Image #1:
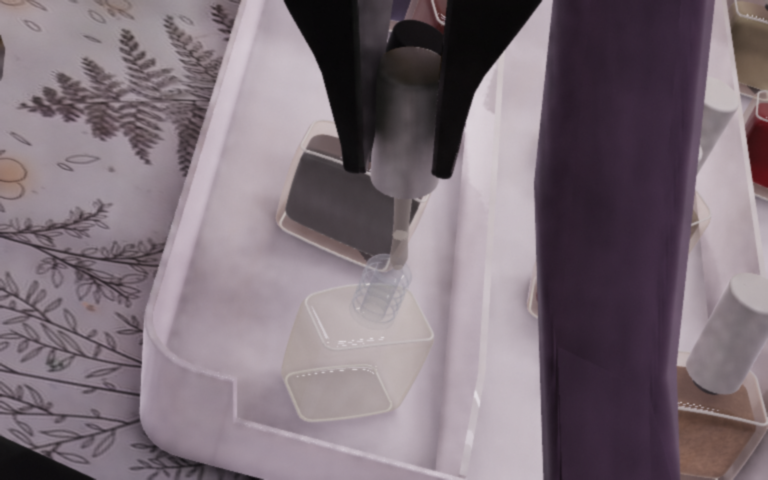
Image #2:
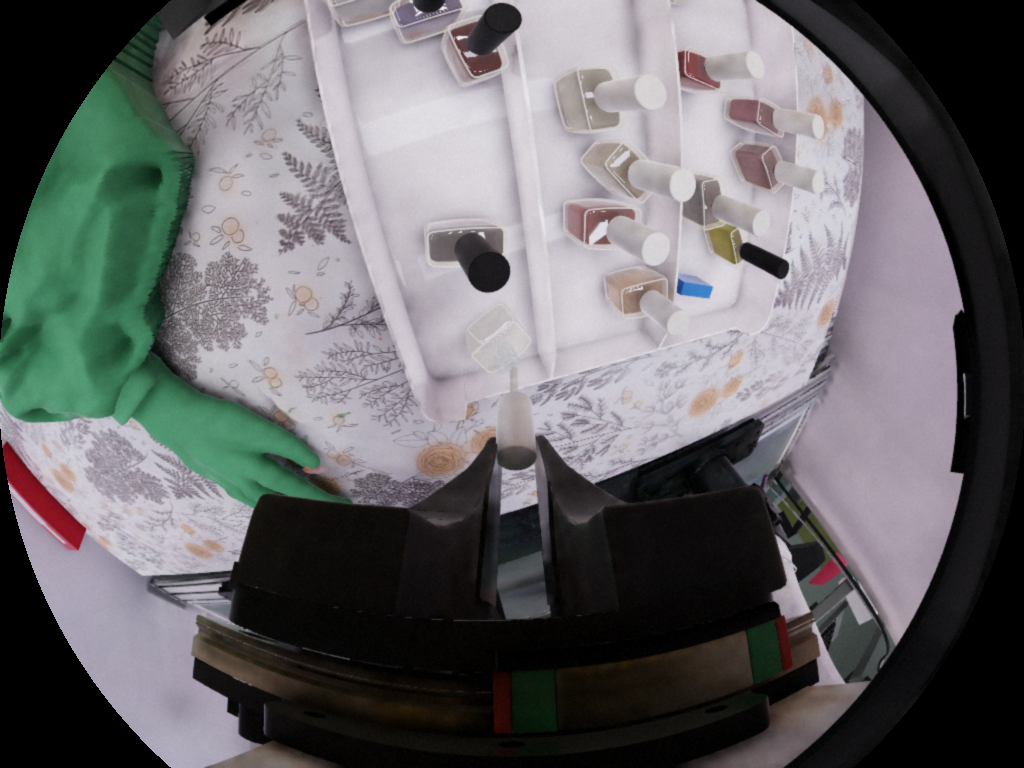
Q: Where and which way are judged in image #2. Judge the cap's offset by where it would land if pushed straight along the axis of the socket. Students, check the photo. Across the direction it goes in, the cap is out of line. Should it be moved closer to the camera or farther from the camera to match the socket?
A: Closer
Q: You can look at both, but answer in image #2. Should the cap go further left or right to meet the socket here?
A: left
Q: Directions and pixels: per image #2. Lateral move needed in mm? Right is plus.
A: -1.4 mm
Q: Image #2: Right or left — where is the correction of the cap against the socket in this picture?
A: Left
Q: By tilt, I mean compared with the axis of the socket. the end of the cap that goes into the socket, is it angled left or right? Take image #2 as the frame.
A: right
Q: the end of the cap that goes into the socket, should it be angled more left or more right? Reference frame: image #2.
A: left
